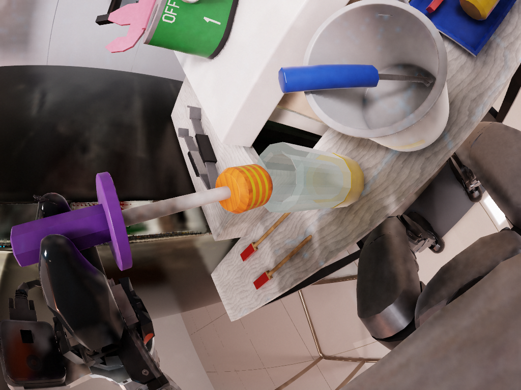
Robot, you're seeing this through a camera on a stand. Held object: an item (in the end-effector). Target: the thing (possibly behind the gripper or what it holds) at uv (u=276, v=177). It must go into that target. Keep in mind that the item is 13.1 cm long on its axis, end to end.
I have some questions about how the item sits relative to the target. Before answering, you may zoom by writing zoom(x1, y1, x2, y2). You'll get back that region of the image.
zoom(90, 80, 330, 320)
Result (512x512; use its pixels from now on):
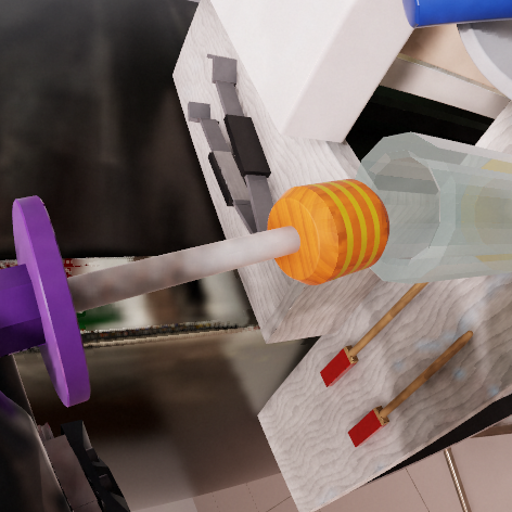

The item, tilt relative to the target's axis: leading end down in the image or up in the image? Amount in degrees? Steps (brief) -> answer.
Leading end at (361, 222)
50 mm back along its center line: (208, 260)
If it were straight, that would be at (196, 220)
The difference has a component of 38.3 px down in the image
At about 4.42 px/mm, that's 38.3 / 4.42 = 8.7 mm
Its back end leans asin(8.7 / 50) = 10° that way, so its leading end points up in the image
Answer: Up, 10°

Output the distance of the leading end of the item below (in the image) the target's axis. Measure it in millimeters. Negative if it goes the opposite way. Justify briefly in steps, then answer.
Leading end at (361, 222), target at (396, 208)
Gap along the axis ≈ 13.5 mm
Pushed straight in, it lands at (395, 222)
Its miss has a component of 14.9 px down in the image
Scale that way ≈ 3.26 px/mm
Offset = 14.9 / 3.26 = 4.6 mm
Answer: 4.6

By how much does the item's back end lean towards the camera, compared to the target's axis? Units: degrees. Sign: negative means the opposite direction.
6

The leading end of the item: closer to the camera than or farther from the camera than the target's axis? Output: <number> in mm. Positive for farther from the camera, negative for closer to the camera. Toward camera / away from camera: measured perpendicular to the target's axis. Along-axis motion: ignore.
0.4

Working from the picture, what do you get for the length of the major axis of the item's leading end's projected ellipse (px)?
79 px

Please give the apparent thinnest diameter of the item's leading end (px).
56 px

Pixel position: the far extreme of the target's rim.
(359, 207)

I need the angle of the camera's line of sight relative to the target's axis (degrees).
45°

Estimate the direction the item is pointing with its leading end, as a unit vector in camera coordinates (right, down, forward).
[0.68, -0.20, 0.71]
